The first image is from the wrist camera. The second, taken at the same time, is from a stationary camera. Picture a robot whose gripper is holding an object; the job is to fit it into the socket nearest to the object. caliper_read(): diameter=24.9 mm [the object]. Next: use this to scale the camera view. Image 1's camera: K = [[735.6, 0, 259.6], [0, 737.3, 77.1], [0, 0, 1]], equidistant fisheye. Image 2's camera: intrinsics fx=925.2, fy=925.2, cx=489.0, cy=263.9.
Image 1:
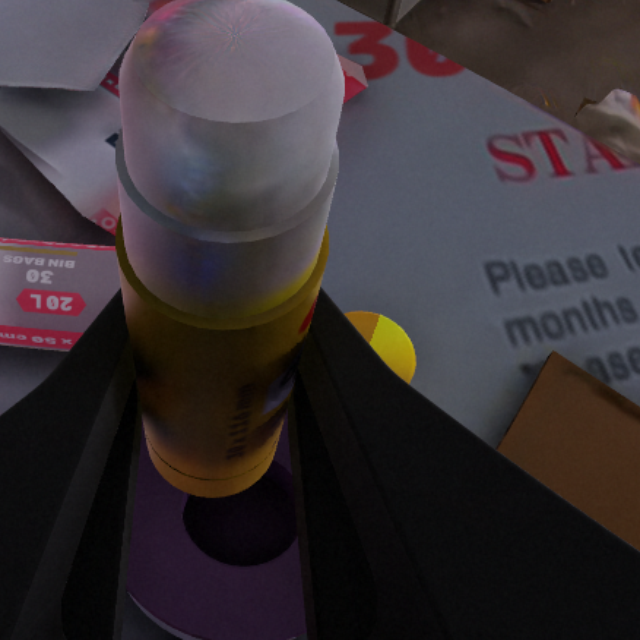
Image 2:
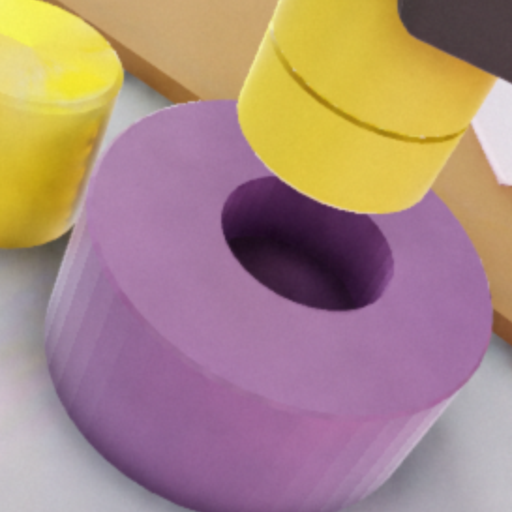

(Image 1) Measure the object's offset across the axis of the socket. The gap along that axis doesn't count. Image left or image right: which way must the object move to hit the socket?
Image right
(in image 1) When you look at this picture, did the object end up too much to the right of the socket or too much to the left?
left
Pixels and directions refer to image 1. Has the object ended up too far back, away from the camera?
Yes
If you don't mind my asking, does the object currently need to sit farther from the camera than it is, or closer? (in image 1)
closer
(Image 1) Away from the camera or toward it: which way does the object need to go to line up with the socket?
toward
